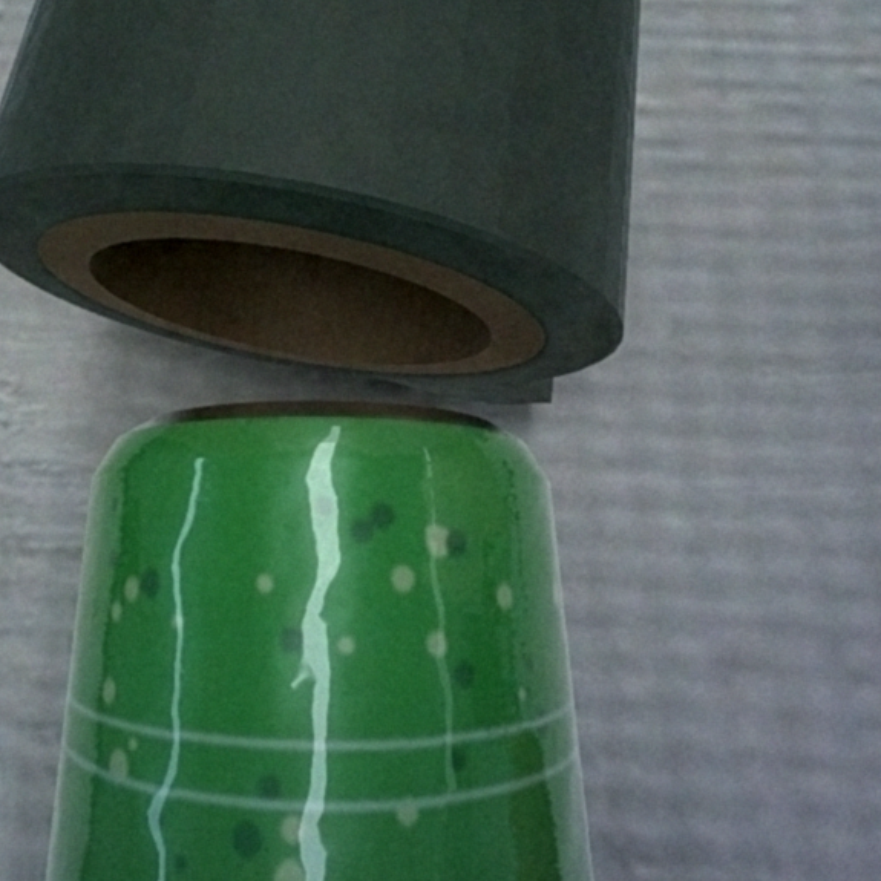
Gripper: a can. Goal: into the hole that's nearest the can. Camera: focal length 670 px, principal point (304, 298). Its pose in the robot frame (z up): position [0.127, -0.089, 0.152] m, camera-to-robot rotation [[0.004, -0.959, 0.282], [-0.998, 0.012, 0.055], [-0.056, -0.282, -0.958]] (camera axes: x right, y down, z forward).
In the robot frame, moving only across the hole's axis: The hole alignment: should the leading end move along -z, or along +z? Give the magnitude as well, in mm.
-z, 9 mm
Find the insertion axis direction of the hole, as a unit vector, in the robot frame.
[0.98, -0.17, 0.00]
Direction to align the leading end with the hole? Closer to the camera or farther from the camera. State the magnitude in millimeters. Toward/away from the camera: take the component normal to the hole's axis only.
farther, 10 mm
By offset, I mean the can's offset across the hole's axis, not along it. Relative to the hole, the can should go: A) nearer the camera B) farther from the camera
B
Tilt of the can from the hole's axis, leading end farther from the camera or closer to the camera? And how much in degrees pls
farther, 4 degrees
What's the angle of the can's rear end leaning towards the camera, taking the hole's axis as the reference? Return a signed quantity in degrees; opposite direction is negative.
4
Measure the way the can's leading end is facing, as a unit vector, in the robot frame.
[1.00, 0.00, -0.06]
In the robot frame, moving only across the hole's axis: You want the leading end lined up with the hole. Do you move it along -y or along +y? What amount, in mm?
+y, 8 mm
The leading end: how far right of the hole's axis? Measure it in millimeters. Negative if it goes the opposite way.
7
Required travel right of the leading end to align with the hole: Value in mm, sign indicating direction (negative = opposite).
-7
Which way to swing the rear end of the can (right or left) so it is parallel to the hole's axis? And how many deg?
left, 9 degrees
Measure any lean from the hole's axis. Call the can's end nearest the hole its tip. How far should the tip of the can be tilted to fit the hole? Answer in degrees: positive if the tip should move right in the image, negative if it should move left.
+9°
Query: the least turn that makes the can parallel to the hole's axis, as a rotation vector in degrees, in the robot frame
[-1, -3, -10]
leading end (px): (319, 434)
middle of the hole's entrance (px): (288, 315)
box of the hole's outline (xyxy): [89, 238, 491, 364]
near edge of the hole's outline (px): (291, 249)
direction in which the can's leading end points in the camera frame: [0.01, -0.94, 0.34]
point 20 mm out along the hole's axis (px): (263, 447)
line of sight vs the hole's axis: 76 degrees
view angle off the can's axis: 82 degrees
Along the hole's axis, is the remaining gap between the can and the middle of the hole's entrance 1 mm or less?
no
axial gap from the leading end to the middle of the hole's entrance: 17 mm
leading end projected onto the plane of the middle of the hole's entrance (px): (340, 308)
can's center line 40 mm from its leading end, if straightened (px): (260, 778)
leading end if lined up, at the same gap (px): (266, 429)
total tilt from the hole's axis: 10 degrees
